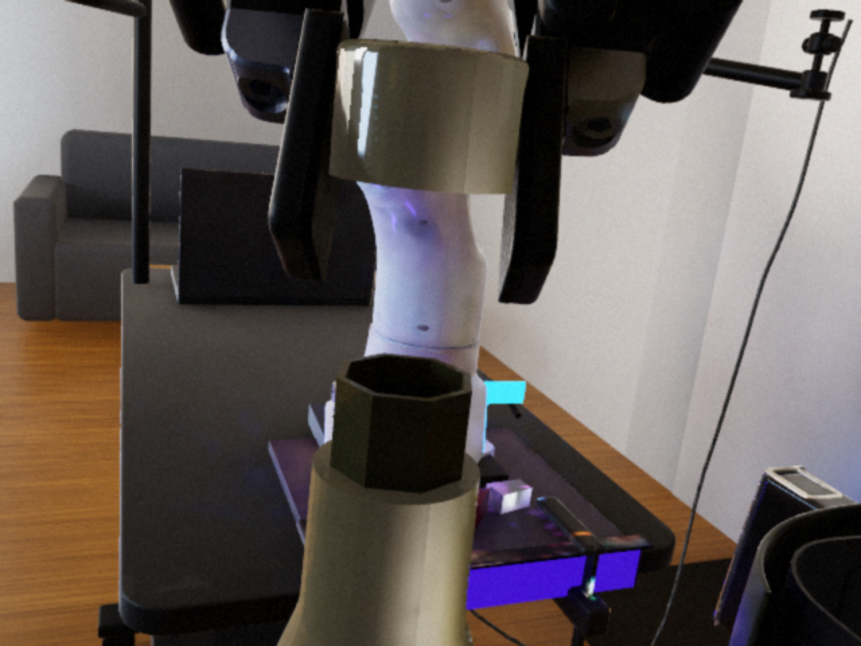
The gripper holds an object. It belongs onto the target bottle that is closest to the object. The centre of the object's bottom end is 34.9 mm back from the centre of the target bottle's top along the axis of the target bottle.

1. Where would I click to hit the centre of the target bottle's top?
[405, 375]

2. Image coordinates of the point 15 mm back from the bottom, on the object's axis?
[431, 83]

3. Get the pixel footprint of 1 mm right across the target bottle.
5.6

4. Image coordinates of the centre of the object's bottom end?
[421, 180]

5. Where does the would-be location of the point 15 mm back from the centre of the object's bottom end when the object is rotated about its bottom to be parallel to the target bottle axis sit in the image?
[431, 83]

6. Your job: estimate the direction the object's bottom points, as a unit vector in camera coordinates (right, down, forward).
[-0.10, 0.96, 0.26]

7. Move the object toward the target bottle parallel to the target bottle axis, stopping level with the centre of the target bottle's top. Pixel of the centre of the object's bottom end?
[401, 384]

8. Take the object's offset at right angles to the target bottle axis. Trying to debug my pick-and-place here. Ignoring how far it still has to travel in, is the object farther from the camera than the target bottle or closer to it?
Closer

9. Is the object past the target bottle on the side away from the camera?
No
